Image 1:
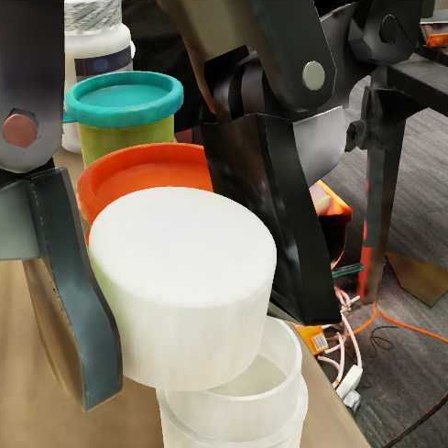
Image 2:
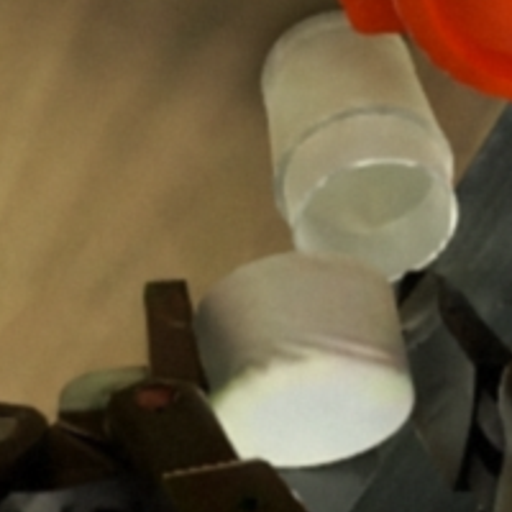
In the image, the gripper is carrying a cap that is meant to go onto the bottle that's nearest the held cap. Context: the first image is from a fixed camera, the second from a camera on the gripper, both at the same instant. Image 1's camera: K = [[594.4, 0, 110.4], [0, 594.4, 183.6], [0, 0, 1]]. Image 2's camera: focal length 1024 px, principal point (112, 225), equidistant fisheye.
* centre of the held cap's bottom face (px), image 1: (173, 318)
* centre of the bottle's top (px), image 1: (231, 345)
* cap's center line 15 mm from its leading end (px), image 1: (179, 257)
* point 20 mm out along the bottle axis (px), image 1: (231, 271)
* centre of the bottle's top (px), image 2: (376, 225)
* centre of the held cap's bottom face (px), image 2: (294, 314)
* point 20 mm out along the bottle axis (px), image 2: (395, 309)
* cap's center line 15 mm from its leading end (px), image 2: (307, 393)
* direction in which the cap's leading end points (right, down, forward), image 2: [-0.03, -0.76, 0.65]
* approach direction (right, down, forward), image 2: [0.03, -0.67, 0.74]
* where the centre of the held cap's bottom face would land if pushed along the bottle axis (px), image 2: (284, 240)
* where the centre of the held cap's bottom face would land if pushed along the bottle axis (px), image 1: (176, 385)

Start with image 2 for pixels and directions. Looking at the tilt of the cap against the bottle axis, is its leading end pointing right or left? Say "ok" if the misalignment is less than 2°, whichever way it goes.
ok

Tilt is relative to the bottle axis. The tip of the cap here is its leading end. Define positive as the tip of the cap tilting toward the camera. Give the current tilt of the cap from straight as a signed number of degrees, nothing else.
7.8

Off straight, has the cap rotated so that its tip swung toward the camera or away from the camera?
Toward the camera

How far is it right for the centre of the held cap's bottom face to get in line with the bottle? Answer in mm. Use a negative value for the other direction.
16.2
